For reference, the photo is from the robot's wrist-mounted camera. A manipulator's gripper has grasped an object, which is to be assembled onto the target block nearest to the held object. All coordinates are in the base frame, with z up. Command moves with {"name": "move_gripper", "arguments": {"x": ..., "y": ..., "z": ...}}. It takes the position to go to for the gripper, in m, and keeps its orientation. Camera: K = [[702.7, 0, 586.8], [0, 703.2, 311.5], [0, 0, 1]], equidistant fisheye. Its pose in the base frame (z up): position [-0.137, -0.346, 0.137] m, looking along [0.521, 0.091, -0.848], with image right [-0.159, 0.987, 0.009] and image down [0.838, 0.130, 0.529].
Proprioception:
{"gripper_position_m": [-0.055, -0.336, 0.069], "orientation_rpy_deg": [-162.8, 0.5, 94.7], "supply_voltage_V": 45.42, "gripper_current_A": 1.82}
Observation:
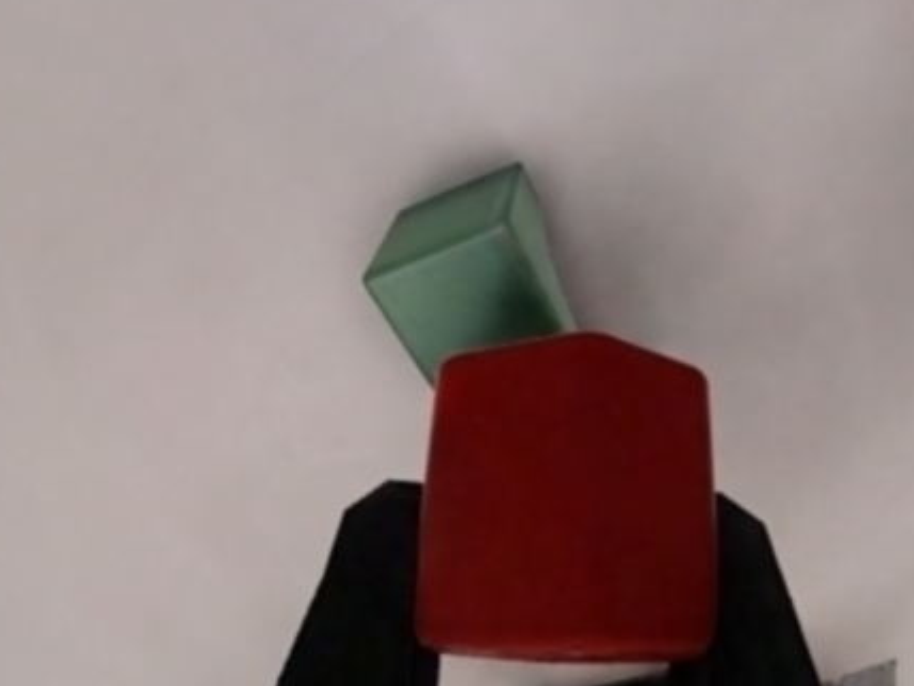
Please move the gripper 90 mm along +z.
{"name": "move_gripper", "arguments": {"x": -0.055, "y": -0.336, "z": 0.159}}

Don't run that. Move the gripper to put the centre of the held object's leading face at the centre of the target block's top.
{"name": "move_gripper", "arguments": {"x": -0.040, "y": -0.347, "z": 0.048}}
